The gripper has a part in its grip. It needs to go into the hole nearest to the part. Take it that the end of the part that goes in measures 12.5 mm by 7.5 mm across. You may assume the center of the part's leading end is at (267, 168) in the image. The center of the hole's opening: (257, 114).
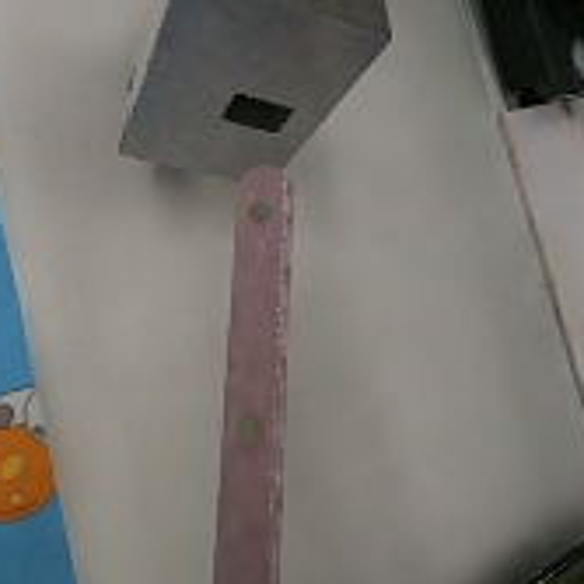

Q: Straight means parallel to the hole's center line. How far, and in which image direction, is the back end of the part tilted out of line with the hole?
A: 2° to the left
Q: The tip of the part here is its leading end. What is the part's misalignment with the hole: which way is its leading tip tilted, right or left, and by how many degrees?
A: Right, 2 degrees
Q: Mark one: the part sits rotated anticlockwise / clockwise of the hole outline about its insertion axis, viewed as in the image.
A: anticlockwise
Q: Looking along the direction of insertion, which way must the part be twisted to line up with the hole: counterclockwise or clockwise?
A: clockwise
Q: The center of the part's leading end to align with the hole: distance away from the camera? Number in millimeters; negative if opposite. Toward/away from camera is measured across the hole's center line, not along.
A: +2.0
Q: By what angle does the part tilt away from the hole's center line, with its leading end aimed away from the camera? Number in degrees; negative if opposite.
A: -14
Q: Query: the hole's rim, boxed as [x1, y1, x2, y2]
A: [219, 92, 295, 134]
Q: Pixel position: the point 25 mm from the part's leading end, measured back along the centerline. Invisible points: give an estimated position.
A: (262, 270)
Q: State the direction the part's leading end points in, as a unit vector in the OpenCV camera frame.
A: [0.07, -0.95, 0.32]
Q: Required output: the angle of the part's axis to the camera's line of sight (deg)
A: 71
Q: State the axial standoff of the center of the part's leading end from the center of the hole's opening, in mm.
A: 18.9
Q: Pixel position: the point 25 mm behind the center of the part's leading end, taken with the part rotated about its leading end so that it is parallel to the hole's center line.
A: (266, 263)
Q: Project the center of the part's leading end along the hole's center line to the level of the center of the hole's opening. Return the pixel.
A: (268, 109)
